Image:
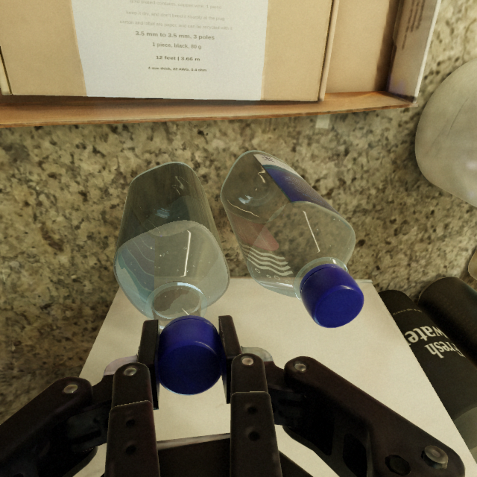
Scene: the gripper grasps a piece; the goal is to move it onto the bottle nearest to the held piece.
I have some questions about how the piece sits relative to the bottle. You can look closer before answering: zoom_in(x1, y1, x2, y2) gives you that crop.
zoom_in(130, 270, 260, 400)
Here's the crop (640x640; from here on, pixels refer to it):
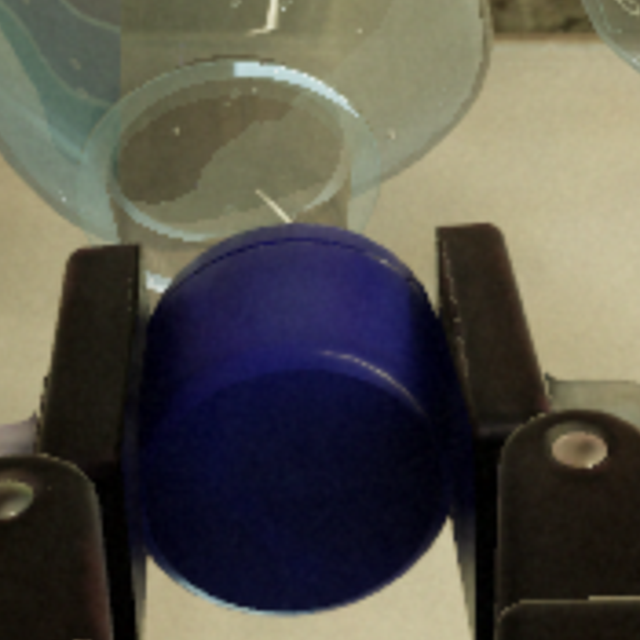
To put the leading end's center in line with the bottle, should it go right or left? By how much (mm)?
Left, 5 mm
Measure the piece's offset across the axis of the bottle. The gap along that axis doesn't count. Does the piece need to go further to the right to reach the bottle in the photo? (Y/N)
N
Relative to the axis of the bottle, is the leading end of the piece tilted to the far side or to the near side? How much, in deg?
Far side, 10 degrees
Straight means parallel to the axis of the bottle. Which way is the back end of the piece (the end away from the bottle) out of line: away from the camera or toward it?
Toward it
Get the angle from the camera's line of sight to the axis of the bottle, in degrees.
44 degrees
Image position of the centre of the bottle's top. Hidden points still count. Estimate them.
(239, 305)
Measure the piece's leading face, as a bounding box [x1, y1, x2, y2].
[144, 217, 437, 465]
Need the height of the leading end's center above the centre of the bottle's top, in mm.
6 mm
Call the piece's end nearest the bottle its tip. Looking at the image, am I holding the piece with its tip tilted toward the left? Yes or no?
No
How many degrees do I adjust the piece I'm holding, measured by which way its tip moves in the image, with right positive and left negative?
-3°
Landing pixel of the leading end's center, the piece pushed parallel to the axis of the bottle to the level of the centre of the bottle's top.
(288, 300)
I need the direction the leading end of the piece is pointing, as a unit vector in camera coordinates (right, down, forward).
[-0.14, -0.33, 0.93]
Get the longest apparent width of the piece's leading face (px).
295 px
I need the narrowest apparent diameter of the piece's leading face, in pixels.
246 px
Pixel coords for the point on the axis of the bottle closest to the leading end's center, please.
(242, 349)
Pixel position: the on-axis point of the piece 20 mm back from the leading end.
(295, 480)
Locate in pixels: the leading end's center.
(293, 344)
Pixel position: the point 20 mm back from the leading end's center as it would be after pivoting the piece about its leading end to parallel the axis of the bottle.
(310, 509)
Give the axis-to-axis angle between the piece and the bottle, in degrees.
11 degrees
